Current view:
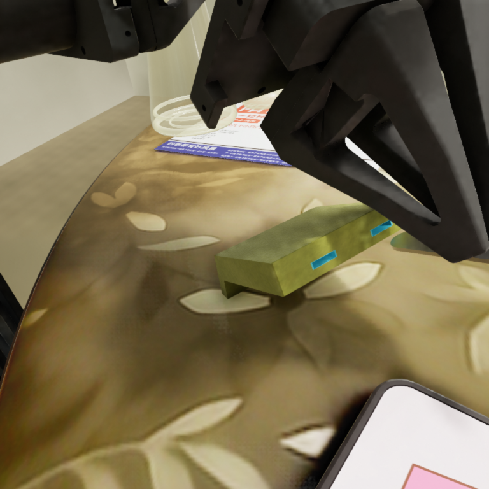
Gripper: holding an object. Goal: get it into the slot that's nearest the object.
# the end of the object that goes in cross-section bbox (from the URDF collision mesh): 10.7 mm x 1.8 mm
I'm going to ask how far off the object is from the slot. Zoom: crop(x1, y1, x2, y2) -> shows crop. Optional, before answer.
crop(350, 170, 450, 270)
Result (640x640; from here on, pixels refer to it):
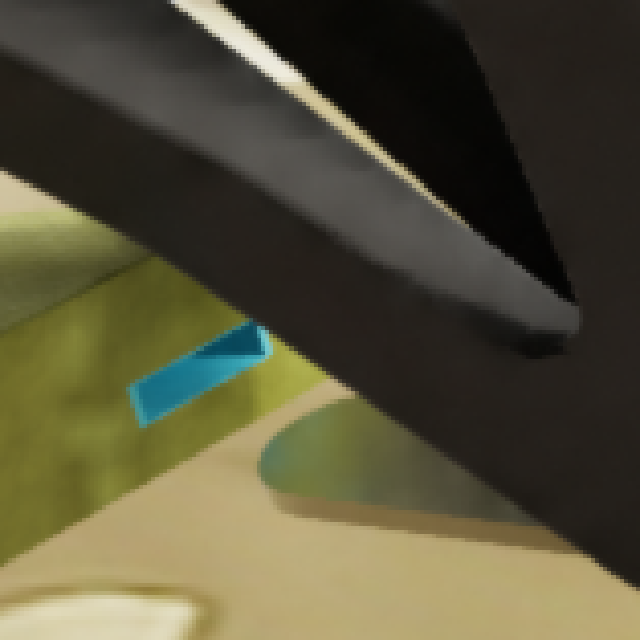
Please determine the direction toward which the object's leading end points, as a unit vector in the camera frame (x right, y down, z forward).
[-0.47, -0.10, 0.88]
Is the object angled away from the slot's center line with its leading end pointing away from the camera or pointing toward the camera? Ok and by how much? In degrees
Toward, 2°
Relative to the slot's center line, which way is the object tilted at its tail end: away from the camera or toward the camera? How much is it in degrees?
Away, 2°
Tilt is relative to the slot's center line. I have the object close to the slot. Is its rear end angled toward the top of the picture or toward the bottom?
Bottom
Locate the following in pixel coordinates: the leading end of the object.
(278, 447)
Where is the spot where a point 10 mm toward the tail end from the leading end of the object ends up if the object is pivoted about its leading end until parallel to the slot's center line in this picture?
(406, 450)
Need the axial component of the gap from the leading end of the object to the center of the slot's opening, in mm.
5.2 mm
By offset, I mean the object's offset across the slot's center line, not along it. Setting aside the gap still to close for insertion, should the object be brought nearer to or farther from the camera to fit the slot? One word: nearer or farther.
nearer
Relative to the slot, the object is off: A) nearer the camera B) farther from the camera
B
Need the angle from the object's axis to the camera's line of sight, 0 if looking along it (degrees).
49°
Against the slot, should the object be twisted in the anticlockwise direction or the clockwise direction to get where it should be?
clockwise
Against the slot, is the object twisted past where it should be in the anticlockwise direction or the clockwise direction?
anticlockwise
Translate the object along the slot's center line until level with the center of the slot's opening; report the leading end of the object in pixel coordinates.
(217, 446)
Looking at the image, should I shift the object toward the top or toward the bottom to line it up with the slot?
Shift it toward the top of the image.
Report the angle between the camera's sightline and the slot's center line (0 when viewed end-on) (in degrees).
46°
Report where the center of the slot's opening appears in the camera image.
(201, 370)
